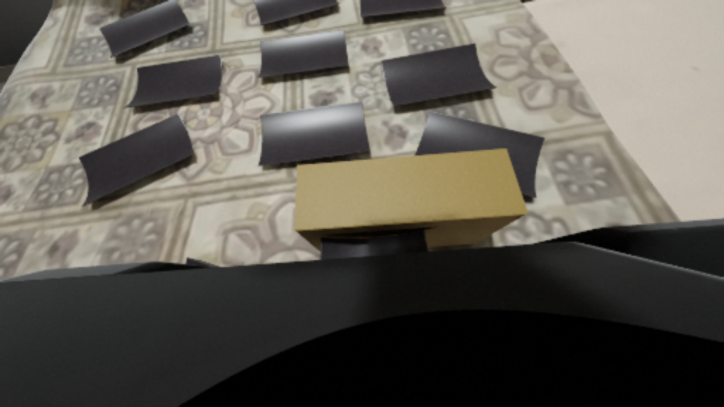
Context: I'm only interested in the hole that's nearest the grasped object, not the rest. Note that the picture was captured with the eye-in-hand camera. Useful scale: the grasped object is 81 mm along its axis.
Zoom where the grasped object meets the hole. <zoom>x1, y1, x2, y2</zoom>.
<zoom>300, 120, 530, 350</zoom>
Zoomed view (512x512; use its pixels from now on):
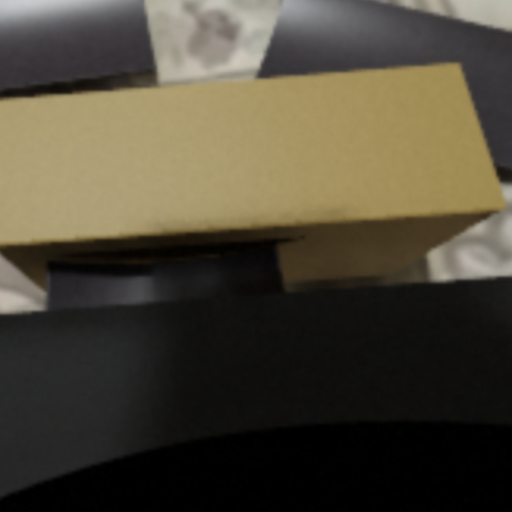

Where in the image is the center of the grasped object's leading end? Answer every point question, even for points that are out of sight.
[161, 257]

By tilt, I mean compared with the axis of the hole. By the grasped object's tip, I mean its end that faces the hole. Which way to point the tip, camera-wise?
Toward the camera.

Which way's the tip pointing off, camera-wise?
Away from the camera.

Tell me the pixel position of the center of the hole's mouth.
[178, 252]

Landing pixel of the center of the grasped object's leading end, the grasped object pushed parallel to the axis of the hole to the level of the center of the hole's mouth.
[161, 253]

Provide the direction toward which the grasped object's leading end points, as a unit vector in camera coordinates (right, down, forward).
[-0.05, -0.86, 0.50]

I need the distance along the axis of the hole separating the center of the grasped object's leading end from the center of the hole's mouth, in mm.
1.0

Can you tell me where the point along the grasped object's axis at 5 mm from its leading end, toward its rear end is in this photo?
[163, 279]

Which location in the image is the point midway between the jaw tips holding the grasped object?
[169, 374]

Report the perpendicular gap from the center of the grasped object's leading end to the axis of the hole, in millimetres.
3.7
